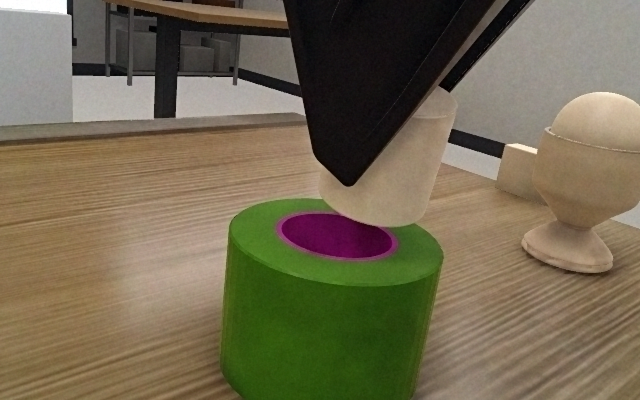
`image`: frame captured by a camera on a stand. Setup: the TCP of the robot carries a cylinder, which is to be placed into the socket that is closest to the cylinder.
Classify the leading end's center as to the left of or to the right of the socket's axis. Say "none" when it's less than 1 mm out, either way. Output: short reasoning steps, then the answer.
Leading end at (371, 196), socket at (336, 233)
Gap along the axis ≈ 13.1 mm
Pushed straight in, it lands at (364, 241)
Its miss has a component of 28.2 px to the right
Scale that way ≈ 3.61 px/mm
Offset = 28.2 / 3.61 = 7.8 mm
Final answer: Right

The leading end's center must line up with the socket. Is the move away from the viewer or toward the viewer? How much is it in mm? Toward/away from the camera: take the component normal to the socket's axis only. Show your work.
Leading end at (371, 196), socket at (336, 233)
Gap along the axis ≈ 13.1 mm
Pushed straight in, it lands at (364, 241)
Its miss has a component of 3.2 px toward the viewer
Scale that way ≈ 1.34 px/mm
Offset = 3.2 / 1.34 = 2.4 mm
Final answer: Away, 2.4 mm

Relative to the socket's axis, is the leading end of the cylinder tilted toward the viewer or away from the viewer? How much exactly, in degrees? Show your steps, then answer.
Leading end at (371, 196)
10 mm back along its center line: (379, 164)
If it were straight, that would be at (377, 160)
The difference has a component of 2.0 px toward the viewer
At about 0.95 px/mm, that's 2.0 / 0.95 = 2.1 mm
Its upper end leans asin(2.1 / 10) = 12° that way, so its leading end points away from the viewer
Final answer: Away, 12°

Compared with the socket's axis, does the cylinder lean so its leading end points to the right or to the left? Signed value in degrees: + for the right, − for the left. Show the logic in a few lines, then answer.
Leading end at (371, 196)
10 mm back along its center line: (379, 164)
If it were straight, that would be at (377, 160)
The difference has a component of 2.8 px to the right
At about 3.85 px/mm, that's 2.8 / 3.85 = 0.7 mm
Its upper end leans asin(0.7 / 10) = 4° that way, so its leading end points to the left
Final answer: -4
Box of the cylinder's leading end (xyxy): [317, 169, 425, 228]
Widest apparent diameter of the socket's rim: 111 px
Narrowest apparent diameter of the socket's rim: 41 px
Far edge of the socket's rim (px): (340, 215)
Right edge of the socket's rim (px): (392, 242)
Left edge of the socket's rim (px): (281, 225)
